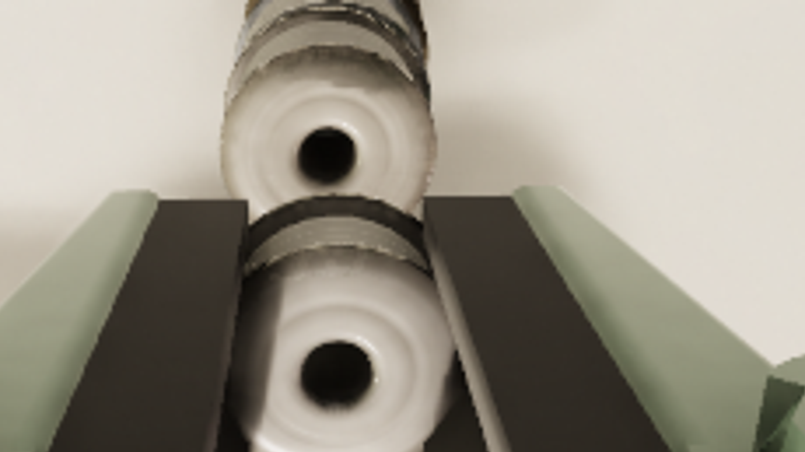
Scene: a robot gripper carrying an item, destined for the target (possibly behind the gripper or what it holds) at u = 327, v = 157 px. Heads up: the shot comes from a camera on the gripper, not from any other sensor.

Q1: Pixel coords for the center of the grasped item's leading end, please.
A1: (334, 307)
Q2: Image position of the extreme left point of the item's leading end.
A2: (212, 313)
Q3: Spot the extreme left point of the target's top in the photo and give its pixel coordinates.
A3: (218, 164)
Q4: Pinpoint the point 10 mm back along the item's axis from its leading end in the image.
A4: (337, 364)
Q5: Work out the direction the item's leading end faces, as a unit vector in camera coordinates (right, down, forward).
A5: [0.01, -0.60, 0.80]
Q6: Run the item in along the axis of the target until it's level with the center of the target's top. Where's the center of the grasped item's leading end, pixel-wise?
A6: (329, 196)
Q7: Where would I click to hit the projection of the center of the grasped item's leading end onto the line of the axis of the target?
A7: (332, 265)
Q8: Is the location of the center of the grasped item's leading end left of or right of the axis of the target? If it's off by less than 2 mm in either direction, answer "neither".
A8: neither
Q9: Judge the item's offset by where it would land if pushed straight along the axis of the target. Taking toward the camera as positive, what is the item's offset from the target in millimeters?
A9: -4 mm
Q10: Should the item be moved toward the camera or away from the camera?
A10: toward the camera
